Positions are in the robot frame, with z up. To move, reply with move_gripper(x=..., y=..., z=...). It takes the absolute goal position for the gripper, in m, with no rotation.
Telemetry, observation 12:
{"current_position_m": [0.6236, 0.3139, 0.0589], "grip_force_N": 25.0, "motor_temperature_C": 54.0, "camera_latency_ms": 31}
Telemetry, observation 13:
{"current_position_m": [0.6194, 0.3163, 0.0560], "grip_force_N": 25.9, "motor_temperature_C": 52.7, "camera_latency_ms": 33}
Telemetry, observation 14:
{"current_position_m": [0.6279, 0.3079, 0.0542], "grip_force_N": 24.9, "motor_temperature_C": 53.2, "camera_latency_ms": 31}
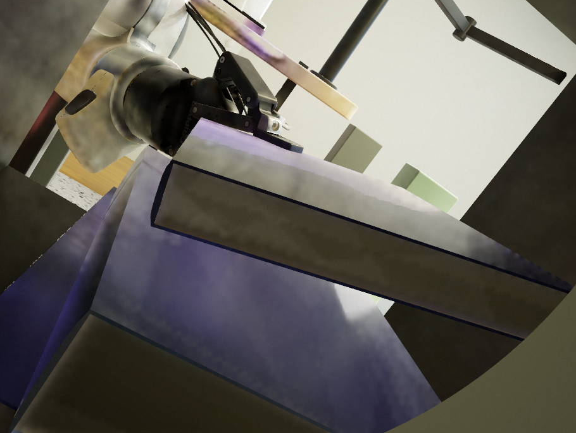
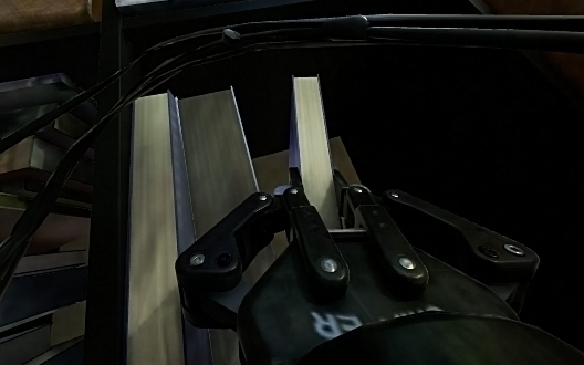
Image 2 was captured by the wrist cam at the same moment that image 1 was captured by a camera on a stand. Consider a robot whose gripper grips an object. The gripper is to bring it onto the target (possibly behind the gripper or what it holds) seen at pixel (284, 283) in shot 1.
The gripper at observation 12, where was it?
[0.6236, 0.3139, 0.0589]
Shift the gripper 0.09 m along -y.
move_gripper(x=0.6279, y=0.2179, z=0.0542)
